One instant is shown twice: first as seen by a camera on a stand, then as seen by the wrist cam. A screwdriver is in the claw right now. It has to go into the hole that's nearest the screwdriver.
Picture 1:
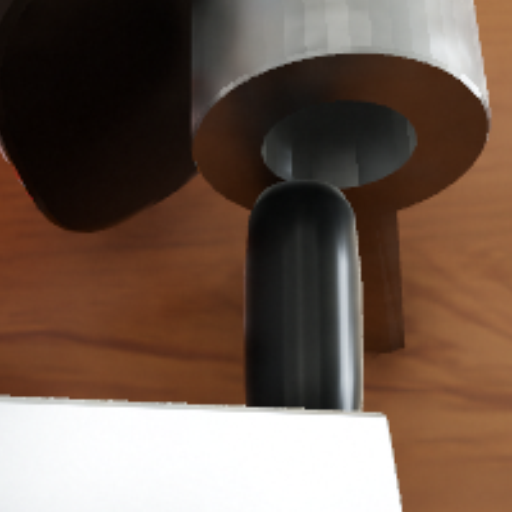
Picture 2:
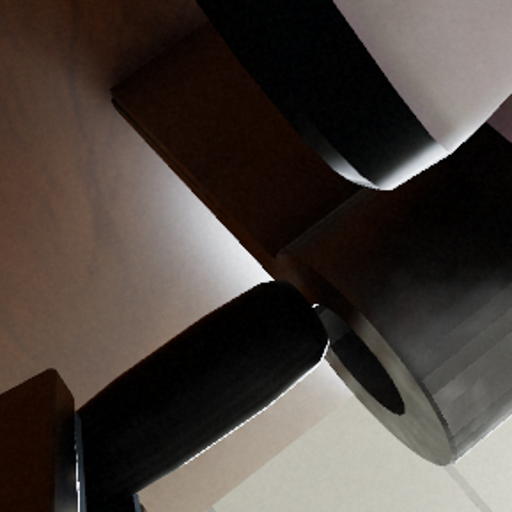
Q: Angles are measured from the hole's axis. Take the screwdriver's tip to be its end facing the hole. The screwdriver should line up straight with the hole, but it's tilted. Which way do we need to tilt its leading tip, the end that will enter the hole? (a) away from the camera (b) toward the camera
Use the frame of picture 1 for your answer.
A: a
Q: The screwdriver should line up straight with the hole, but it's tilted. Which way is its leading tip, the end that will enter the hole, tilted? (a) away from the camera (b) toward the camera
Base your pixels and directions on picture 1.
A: b
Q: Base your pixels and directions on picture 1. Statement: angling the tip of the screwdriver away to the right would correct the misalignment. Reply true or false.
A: false
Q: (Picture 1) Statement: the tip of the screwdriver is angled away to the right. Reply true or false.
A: true
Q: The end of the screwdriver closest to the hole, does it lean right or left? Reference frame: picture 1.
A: It leans right.
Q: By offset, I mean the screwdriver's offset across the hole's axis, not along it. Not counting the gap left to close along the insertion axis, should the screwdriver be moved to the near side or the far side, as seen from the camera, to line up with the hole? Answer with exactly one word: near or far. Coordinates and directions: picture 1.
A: near
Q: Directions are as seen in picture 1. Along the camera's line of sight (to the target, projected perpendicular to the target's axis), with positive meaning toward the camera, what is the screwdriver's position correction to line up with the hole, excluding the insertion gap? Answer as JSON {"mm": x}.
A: {"mm": 8.6}
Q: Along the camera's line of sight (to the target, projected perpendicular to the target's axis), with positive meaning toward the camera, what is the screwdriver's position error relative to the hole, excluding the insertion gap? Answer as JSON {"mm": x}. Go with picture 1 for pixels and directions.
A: {"mm": -8.6}
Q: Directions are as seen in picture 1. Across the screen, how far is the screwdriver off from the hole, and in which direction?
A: 5.4 mm to the left
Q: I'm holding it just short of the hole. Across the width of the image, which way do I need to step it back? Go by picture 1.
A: To the right.
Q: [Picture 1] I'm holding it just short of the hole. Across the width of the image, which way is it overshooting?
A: To the left.
